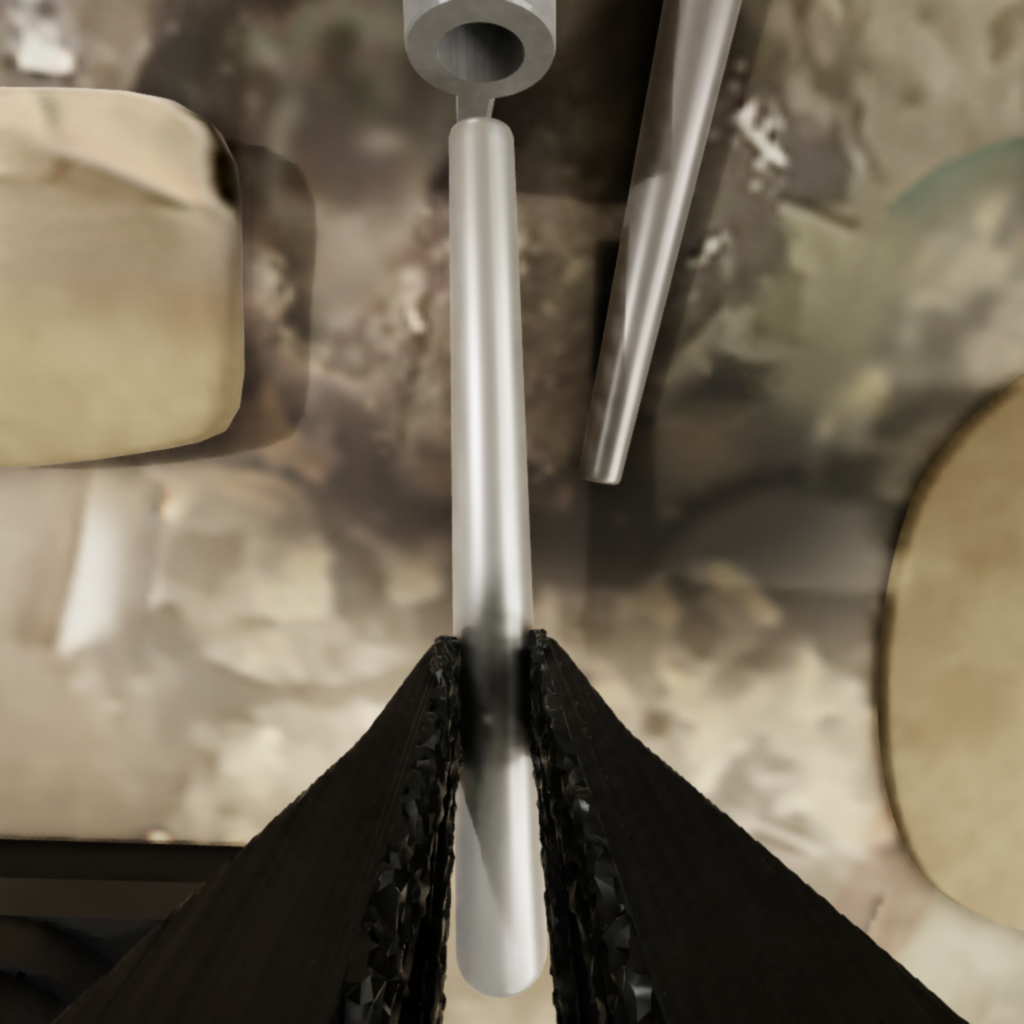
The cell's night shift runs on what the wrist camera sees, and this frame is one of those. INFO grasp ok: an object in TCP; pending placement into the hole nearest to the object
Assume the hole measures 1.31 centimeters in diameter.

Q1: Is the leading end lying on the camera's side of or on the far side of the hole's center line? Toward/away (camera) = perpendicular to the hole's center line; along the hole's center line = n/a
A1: Far side

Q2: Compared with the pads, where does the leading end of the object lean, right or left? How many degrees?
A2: Left, 1°

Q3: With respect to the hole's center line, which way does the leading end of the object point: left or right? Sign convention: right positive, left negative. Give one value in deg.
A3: 0

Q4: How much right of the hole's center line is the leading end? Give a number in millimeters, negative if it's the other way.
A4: 0

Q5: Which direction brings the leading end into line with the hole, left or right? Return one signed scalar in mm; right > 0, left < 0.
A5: 0

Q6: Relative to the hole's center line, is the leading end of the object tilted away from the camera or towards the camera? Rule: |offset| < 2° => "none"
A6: none

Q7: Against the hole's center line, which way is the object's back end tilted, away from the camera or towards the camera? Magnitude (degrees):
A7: Towards, 1°

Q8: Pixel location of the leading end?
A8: [481, 132]

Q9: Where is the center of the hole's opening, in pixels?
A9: [481, 54]

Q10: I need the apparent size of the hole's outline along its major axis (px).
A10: 88 px

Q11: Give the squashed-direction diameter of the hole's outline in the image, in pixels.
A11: 60 px

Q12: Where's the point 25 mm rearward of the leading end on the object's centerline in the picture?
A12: [485, 296]

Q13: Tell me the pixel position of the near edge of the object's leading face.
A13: [480, 113]

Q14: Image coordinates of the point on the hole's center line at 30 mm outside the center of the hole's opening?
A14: [485, 266]

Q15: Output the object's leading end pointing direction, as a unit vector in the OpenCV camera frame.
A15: [-0.02, -0.99, -0.15]

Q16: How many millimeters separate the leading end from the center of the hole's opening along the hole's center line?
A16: 9 mm

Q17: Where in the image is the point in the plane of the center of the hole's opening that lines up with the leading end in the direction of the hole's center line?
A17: [479, 71]

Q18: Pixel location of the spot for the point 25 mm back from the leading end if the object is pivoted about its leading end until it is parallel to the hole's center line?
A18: [484, 296]
